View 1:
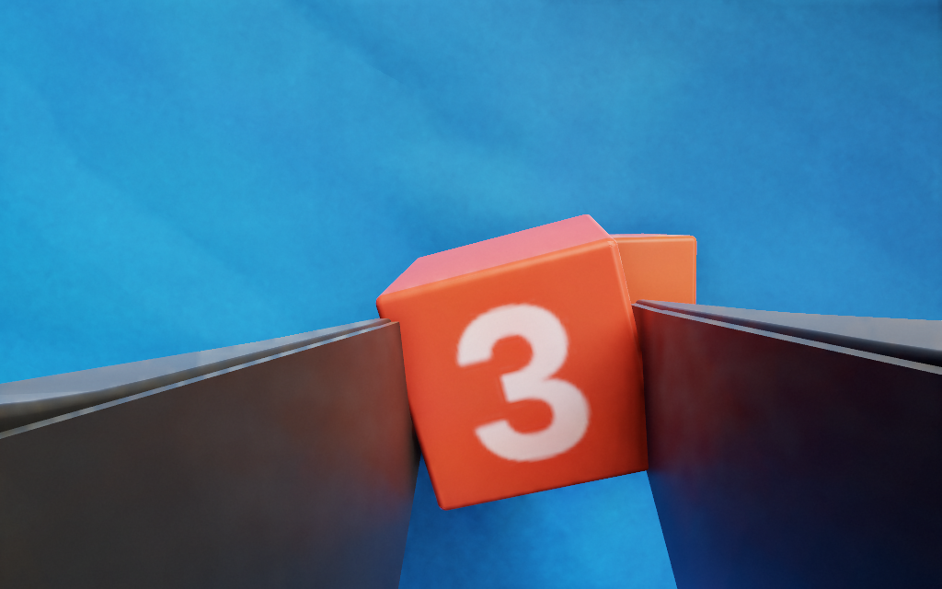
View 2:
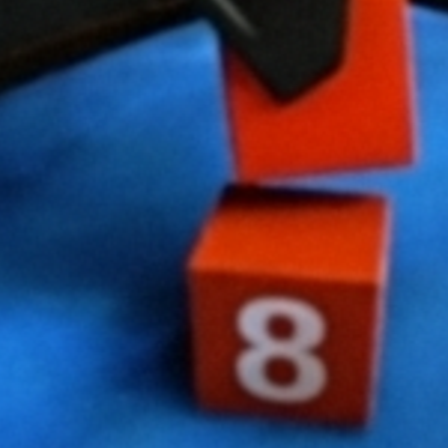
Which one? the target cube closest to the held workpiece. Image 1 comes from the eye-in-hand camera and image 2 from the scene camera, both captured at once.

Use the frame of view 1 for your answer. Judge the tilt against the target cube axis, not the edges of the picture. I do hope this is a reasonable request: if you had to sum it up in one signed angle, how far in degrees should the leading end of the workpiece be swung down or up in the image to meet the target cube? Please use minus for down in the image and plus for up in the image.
-7°

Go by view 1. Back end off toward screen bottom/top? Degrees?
Toward screen bottom, 7°

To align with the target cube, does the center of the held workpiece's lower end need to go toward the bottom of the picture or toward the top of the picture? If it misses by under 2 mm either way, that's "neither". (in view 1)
neither

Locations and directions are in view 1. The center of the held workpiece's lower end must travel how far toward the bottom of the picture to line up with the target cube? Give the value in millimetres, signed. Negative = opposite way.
1

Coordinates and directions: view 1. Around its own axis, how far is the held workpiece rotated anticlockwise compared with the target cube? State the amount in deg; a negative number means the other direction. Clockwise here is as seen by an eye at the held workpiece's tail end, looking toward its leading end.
14

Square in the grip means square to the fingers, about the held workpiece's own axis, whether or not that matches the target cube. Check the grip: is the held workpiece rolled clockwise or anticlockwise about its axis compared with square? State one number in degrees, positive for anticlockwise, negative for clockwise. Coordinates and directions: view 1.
11

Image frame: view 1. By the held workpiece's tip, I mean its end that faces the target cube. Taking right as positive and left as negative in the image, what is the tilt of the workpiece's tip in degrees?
7°

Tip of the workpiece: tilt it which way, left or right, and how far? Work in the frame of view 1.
7° to the left
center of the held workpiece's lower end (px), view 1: (523, 320)
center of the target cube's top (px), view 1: (615, 321)
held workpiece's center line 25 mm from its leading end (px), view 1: (522, 371)
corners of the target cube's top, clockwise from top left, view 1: (530, 239), (699, 234), (697, 400), (532, 406)
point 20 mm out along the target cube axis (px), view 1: (651, 342)
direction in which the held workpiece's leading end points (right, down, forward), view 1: [0.09, -0.22, 0.97]
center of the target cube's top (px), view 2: (295, 224)
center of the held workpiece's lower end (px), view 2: (316, 153)
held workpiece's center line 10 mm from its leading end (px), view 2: (311, 98)
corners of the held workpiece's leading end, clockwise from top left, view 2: (230, 141), (383, 125), (418, 168), (236, 187)
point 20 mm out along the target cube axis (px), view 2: (294, 110)
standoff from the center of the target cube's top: 5 mm
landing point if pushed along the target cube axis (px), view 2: (316, 180)
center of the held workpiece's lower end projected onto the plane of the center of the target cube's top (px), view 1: (519, 316)
